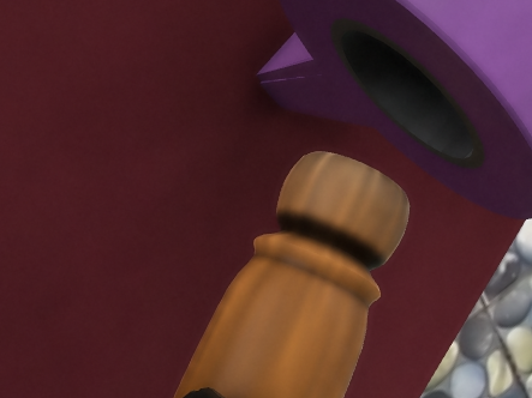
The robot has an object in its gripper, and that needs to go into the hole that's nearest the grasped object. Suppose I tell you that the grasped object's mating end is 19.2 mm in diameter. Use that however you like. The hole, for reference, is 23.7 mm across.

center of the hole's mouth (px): [406, 97]
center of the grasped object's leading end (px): [358, 176]
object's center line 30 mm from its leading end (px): [271, 369]
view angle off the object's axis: 73°
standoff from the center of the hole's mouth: 11.6 mm
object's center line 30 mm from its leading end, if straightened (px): [216, 333]
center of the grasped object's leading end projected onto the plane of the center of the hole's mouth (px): [412, 116]
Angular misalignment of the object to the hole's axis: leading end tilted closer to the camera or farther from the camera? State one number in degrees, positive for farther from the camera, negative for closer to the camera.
7
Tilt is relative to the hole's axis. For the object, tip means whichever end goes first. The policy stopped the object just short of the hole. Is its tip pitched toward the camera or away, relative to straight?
Its tip is pitched away from the camera.
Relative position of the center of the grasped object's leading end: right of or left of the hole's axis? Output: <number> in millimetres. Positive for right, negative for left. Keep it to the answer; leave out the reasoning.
2.4
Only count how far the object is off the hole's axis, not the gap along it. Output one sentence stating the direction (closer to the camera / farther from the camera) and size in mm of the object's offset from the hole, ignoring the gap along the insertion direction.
The object is 4.7 mm farther from the camera.
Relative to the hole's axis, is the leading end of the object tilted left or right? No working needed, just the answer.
left
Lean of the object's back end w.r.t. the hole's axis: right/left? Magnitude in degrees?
right, 17°
